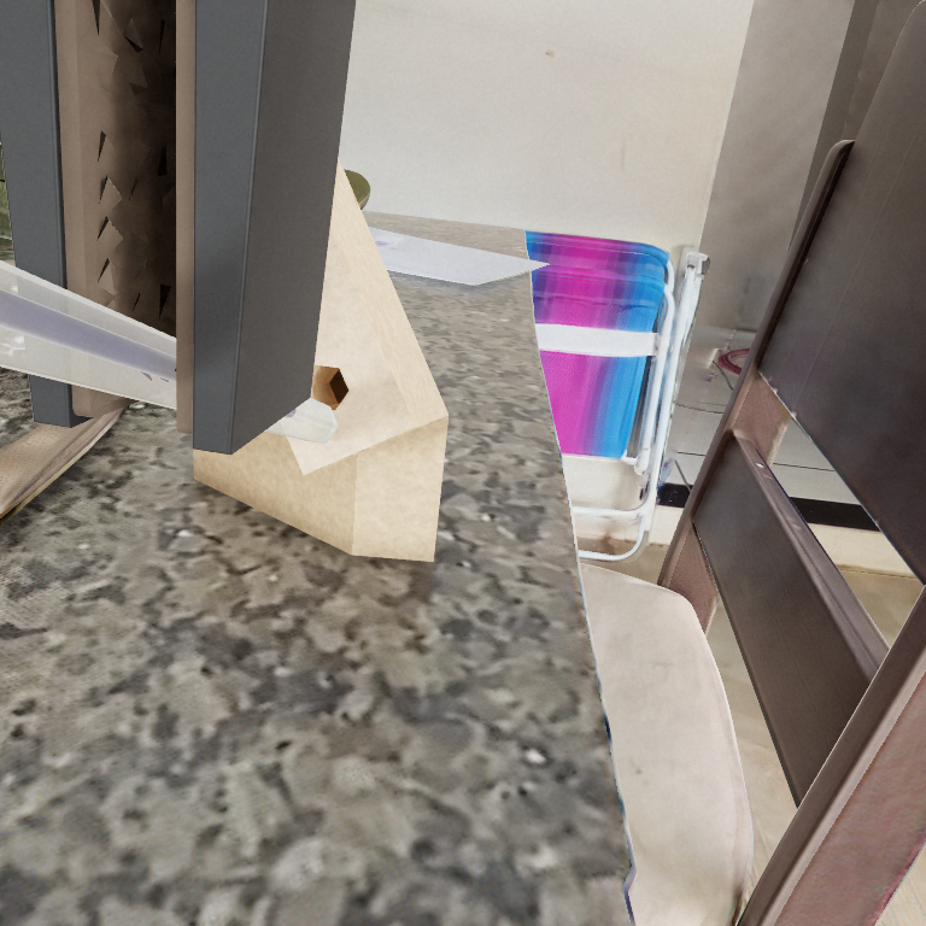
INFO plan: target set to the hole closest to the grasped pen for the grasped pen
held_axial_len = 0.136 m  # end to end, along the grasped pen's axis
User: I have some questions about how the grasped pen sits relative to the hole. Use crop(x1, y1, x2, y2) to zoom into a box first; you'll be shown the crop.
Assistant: crop(240, 330, 420, 510)
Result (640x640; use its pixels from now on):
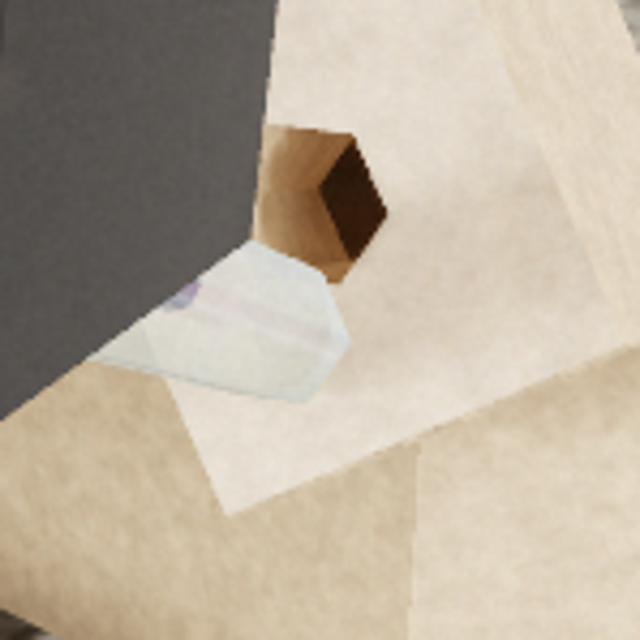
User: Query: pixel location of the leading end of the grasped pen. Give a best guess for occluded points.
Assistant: (278, 333)
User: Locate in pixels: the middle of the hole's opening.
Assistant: (303, 204)
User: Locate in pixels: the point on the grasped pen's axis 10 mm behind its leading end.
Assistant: (225, 315)
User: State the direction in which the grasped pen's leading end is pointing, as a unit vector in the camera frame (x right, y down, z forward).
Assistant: [0.08, 0.04, 1.00]
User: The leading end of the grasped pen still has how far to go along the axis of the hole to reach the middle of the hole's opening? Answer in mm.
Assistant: 2.2 mm
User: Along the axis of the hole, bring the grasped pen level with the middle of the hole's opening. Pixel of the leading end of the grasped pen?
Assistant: (290, 330)
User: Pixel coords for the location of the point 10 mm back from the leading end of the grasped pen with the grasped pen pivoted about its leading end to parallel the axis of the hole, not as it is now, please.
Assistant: (217, 347)
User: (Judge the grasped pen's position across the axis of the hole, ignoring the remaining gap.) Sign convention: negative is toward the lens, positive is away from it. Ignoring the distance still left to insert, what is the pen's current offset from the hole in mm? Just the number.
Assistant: 1.9
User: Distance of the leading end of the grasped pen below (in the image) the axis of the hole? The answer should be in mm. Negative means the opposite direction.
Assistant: 6.5
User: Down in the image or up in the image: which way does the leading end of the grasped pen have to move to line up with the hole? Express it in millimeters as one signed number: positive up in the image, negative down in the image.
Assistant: 6.5
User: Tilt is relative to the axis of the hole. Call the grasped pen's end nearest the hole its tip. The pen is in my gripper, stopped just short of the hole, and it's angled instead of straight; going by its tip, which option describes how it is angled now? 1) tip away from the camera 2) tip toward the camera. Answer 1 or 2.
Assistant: 1
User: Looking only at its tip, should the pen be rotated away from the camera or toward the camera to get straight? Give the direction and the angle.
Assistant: Toward the camera, 4°
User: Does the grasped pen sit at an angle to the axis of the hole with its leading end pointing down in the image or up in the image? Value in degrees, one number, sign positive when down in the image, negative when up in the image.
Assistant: 9
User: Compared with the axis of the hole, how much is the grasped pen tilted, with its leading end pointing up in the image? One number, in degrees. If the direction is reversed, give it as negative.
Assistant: -9
